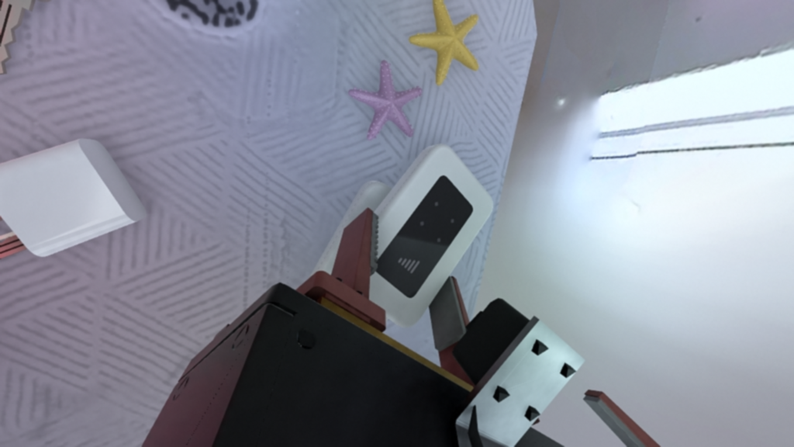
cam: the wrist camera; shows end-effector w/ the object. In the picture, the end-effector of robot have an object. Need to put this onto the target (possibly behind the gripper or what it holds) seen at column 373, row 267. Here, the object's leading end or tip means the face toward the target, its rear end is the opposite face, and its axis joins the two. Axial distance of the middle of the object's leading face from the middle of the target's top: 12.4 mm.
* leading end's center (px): (414, 233)
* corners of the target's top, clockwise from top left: (373, 177), (444, 221), (373, 347), (292, 318)
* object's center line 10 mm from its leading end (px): (423, 235)
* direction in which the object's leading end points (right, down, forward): [-0.46, -0.09, 0.88]
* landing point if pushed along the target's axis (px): (406, 228)
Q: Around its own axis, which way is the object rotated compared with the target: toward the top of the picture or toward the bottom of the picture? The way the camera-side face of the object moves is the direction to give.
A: up
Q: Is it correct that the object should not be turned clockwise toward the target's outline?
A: Yes
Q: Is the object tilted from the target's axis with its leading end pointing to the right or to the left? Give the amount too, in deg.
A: 6° left
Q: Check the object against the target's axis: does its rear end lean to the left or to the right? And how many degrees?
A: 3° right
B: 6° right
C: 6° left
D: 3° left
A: B
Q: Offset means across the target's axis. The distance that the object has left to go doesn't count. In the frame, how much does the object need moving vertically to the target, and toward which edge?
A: 23 mm, toward the bottom edge
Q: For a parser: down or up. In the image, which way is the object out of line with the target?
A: up
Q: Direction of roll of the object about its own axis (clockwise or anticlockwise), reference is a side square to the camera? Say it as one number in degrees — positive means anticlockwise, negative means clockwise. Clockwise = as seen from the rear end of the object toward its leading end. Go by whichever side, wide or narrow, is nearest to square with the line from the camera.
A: -27
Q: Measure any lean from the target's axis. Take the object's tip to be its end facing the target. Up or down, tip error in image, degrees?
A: Down 6°
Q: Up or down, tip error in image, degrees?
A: Down 6°
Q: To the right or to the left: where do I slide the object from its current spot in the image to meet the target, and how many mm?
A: To the left, 22 mm
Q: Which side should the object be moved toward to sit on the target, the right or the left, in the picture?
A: left
